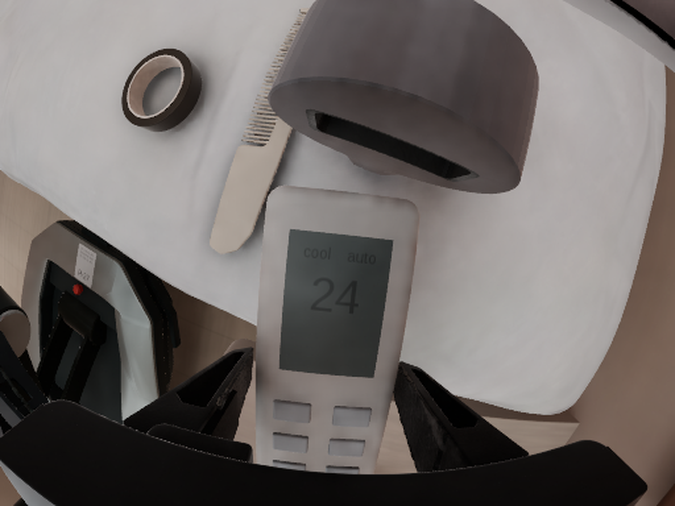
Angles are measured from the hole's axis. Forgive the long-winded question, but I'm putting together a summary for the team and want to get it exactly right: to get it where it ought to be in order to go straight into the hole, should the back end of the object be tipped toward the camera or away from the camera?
Away
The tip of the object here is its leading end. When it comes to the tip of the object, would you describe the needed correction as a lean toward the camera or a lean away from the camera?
Toward
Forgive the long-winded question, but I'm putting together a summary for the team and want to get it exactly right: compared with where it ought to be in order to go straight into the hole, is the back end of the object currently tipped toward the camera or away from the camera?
Toward
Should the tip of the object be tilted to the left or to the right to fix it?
The tip should be tilted to the right.
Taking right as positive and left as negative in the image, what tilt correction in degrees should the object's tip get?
13°
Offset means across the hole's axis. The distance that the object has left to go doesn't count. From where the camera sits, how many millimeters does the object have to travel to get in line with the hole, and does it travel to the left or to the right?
10 mm, to the right
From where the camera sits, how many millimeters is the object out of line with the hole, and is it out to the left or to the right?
10 mm, to the left
